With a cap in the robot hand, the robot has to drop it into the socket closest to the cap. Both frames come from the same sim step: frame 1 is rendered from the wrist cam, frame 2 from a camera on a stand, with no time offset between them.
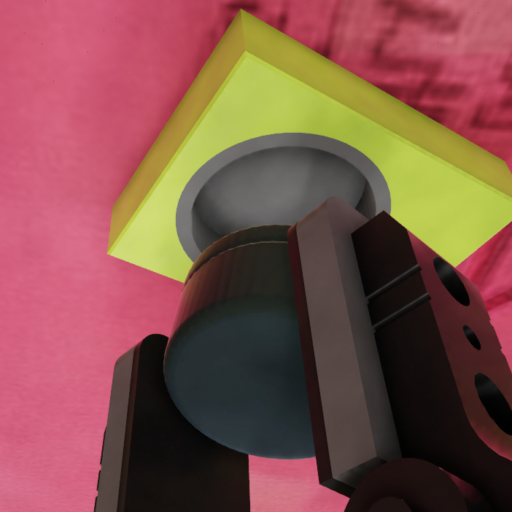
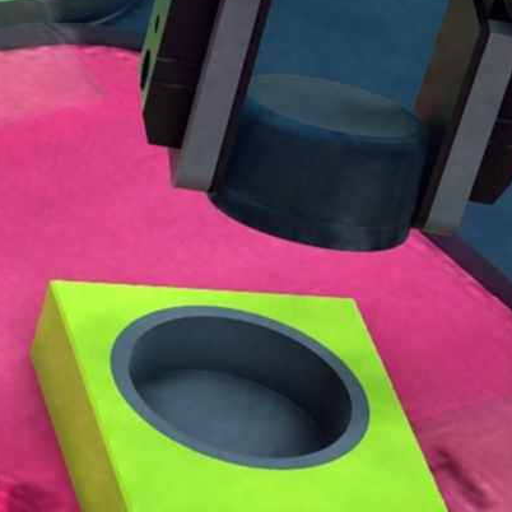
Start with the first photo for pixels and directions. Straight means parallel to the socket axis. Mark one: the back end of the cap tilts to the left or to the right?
left

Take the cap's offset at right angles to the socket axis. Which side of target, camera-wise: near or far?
Near.

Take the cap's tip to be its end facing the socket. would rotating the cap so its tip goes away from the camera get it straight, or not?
no

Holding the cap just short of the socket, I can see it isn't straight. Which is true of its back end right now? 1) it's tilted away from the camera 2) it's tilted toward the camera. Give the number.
2

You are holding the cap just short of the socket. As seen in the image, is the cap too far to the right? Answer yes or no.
No

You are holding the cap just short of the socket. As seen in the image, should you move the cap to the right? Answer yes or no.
Yes

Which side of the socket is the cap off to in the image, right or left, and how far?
Left, 1.8 mm
